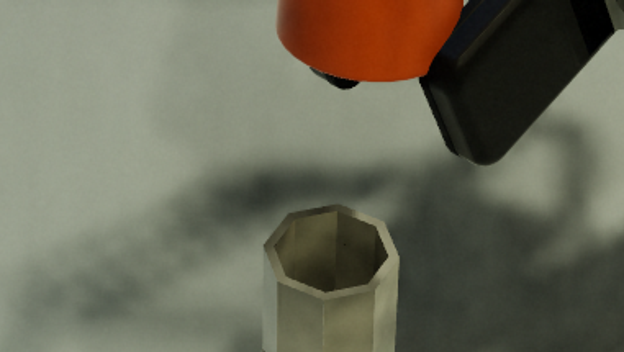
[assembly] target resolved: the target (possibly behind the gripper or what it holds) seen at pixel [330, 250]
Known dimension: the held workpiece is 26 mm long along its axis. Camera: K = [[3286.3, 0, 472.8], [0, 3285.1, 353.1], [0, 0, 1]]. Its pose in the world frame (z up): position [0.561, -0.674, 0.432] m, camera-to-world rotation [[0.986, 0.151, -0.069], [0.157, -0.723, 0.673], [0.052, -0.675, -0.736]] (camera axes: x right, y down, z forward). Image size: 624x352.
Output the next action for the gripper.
Swing the held workpiece's upper end 3.3° left and 12.0° toward the camera, pivoting on its lower end. Move the held workpiece 3.9 mm left and 1.8 mm away from the camera. Then push it straight on.

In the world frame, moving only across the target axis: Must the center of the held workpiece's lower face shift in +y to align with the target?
yes

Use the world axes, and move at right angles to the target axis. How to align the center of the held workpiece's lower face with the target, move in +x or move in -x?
-x

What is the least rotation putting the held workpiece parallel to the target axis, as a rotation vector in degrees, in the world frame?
[12, -1, 0]

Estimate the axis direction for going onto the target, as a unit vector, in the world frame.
[0.00, 0.00, -1.00]

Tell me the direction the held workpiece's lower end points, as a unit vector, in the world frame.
[-0.02, -0.21, -0.98]

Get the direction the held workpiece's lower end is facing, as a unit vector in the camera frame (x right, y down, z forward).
[-0.11, 0.81, 0.58]

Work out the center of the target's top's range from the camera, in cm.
46.7 cm

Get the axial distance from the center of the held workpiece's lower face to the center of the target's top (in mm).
42.3

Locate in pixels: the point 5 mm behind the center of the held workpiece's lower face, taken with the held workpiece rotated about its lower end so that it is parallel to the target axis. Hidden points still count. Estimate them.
(367, 9)

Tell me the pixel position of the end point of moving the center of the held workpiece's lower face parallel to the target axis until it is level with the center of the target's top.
(358, 260)
